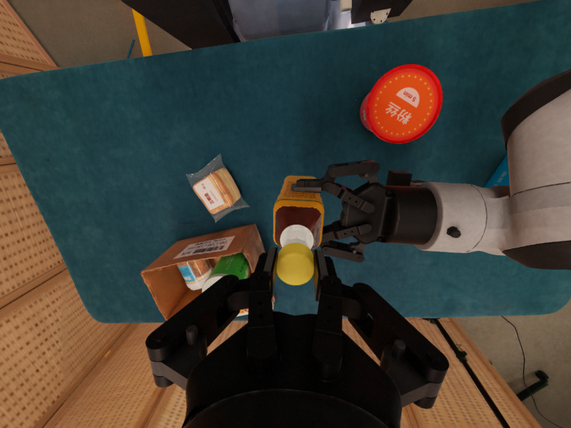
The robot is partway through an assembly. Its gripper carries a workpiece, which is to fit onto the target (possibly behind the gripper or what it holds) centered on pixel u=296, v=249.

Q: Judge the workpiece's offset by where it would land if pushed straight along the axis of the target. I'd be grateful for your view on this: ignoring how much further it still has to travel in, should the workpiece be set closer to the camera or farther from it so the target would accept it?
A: closer
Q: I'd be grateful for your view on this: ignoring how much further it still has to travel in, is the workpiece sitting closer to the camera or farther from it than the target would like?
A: farther
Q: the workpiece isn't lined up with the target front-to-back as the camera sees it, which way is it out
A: back, away from the camera
